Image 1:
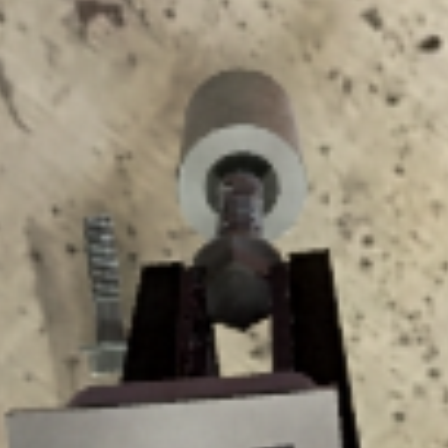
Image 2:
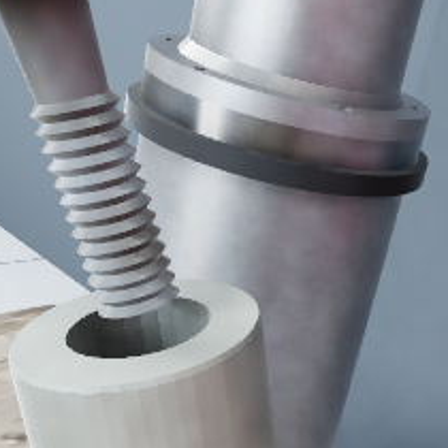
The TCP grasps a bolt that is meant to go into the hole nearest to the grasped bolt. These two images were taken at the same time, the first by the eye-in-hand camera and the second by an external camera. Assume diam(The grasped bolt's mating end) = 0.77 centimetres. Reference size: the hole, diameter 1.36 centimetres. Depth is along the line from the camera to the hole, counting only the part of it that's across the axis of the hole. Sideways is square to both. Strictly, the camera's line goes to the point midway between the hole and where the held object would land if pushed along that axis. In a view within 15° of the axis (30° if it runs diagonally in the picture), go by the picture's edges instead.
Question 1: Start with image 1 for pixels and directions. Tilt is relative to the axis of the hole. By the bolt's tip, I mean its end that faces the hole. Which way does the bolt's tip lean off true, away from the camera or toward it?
Toward
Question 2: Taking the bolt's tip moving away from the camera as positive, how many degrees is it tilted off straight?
-8°
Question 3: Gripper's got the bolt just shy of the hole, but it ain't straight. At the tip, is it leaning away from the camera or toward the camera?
Toward
